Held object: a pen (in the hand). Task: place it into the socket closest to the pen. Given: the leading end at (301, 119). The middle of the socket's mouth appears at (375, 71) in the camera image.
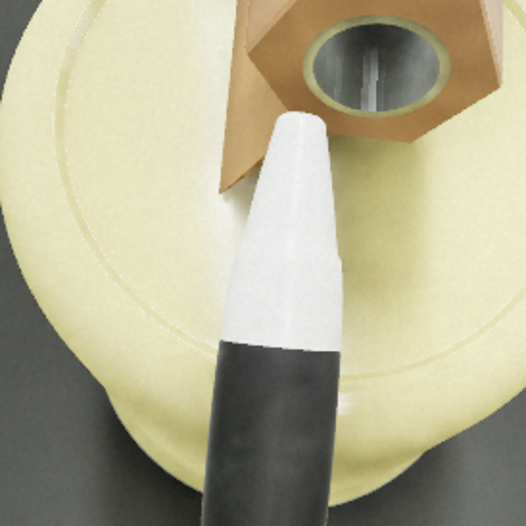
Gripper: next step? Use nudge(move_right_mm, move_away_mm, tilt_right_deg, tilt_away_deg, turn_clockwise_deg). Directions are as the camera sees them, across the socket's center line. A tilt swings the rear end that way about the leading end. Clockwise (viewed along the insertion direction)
nudge(6.1, 2.7, 2, -18, 0)
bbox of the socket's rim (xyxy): [312, 23, 439, 111]
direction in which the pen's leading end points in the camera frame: [0.10, -0.99, -0.14]
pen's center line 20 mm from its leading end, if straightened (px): (284, 354)
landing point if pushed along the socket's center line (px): (307, 45)
